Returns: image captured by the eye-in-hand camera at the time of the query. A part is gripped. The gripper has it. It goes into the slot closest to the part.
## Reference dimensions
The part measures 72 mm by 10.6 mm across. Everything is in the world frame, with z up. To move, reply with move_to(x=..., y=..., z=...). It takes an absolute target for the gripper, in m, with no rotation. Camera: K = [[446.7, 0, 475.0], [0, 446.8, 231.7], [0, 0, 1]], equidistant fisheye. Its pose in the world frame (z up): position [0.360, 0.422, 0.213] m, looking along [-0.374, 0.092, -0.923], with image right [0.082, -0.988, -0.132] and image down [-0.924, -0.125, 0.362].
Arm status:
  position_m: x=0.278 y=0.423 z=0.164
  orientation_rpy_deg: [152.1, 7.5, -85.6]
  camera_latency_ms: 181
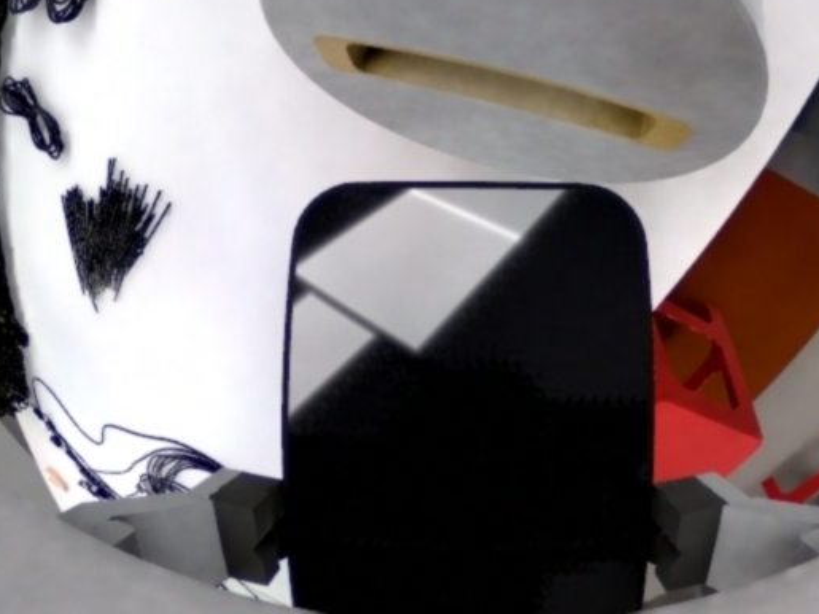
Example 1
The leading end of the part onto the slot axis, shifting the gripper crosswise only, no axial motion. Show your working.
Now at x=0.278 y=0.423 z=0.164
Move by x=-0.002 y=0.001 z=-0.003
x: 0.278 - 0.002 = 0.276
y: 0.423 + 0.001 = 0.424
z: 0.164 - 0.003 = 0.161
=> move_to(x=0.276, y=0.424, z=0.161)
